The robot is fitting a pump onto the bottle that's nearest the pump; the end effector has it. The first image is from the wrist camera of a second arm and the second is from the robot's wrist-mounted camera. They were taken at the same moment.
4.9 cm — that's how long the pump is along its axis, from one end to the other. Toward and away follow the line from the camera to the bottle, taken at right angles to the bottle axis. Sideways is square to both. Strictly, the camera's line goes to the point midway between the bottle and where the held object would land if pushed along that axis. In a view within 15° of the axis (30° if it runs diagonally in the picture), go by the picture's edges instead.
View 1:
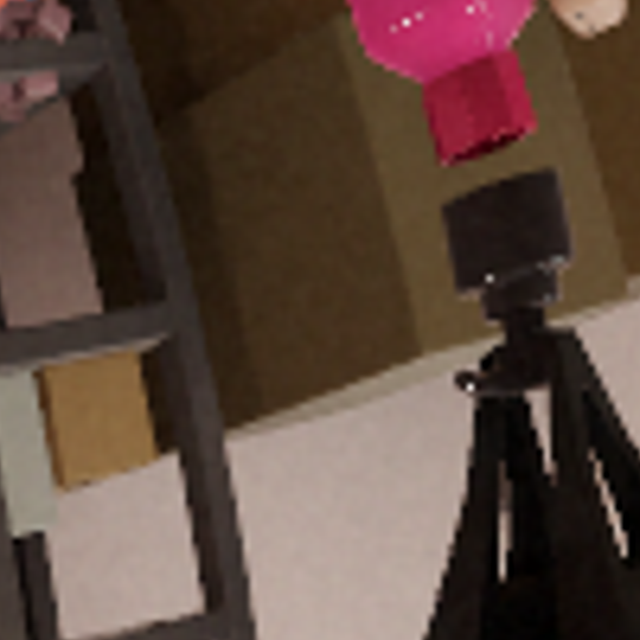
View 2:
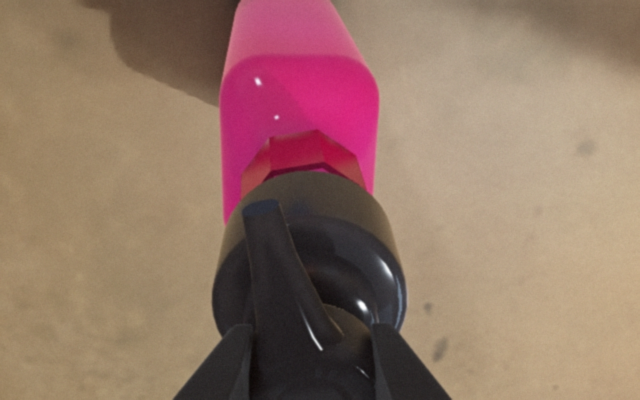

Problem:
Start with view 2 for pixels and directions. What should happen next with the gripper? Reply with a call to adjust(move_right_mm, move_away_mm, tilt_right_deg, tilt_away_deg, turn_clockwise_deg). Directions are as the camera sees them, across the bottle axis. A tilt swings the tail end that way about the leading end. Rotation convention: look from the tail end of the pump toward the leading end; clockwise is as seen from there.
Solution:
adjust(0.6, -0.3, 2, 3, 0)
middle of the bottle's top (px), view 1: (488, 146)
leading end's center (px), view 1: (499, 190)
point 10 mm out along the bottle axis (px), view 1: (499, 185)
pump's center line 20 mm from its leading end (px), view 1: (515, 270)
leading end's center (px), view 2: (308, 250)
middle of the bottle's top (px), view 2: (307, 223)
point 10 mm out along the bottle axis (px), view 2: (310, 245)
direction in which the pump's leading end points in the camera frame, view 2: [-0.03, -0.40, 0.92]
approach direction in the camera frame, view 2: [-0.08, -0.44, 0.89]
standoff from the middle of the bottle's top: 11.3 mm
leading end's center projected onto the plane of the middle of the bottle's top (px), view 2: (305, 224)
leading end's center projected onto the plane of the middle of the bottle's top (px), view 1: (487, 147)
